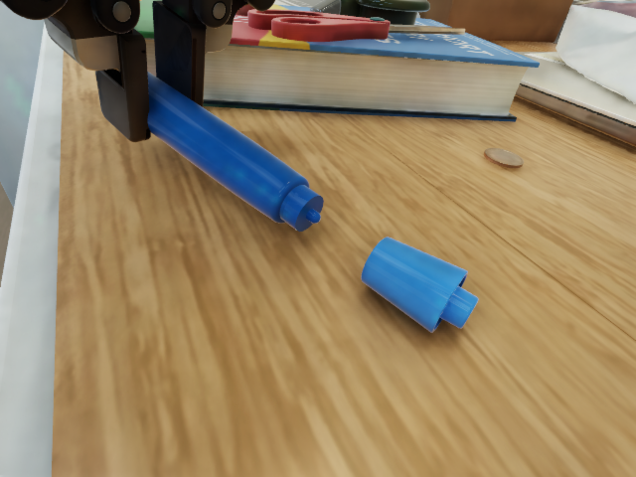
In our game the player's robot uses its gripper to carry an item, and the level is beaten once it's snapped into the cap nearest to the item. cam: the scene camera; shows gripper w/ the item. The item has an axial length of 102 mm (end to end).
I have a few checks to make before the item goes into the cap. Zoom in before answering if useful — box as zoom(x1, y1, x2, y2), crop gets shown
zoom(200, 80, 450, 330)
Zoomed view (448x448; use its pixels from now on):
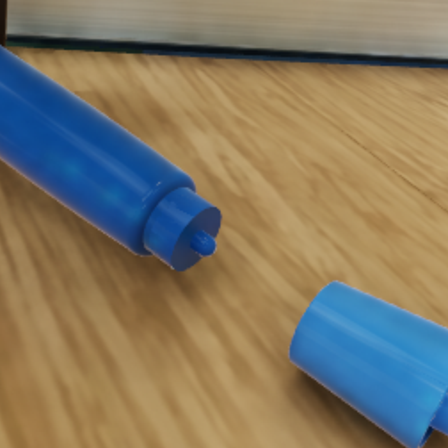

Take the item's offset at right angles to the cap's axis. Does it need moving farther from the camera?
Yes.

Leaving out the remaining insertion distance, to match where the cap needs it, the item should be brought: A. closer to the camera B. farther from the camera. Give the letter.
B

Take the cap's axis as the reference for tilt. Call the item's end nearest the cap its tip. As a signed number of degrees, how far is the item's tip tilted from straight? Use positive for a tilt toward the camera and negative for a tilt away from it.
-2.9°

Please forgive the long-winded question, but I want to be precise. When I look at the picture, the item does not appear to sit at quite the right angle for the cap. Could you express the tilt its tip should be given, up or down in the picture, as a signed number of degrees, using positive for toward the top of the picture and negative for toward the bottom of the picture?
+5.2°
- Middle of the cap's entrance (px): (314, 321)
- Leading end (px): (214, 251)
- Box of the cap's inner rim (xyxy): [290, 284, 337, 358]
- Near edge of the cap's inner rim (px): (303, 315)
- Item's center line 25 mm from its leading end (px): (107, 176)
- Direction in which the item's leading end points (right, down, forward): [0.75, 0.55, -0.37]
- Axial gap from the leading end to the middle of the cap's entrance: 19 mm
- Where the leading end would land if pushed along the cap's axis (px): (315, 308)
